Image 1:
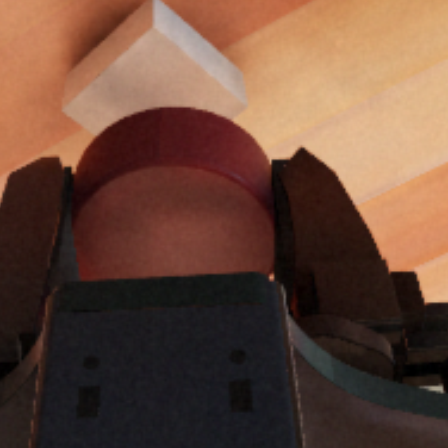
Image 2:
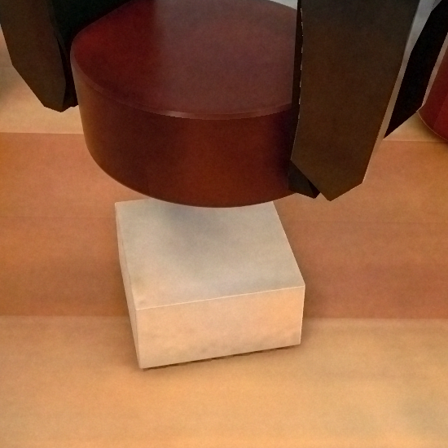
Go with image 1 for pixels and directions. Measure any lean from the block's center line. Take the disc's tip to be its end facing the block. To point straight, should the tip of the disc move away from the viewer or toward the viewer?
toward
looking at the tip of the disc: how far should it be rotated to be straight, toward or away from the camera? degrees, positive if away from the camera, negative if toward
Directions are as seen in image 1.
-2.3°
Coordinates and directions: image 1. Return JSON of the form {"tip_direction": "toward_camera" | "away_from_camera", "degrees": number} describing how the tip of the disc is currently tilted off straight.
{"tip_direction": "away_from_camera", "degrees": 2.3}
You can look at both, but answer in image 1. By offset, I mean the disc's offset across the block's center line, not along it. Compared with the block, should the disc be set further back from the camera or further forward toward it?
Further forward
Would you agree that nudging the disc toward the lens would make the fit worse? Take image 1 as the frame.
No
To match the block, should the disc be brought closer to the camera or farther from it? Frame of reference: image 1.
Closer
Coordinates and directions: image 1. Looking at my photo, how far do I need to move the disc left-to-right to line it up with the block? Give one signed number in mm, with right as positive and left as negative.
-3.7 mm
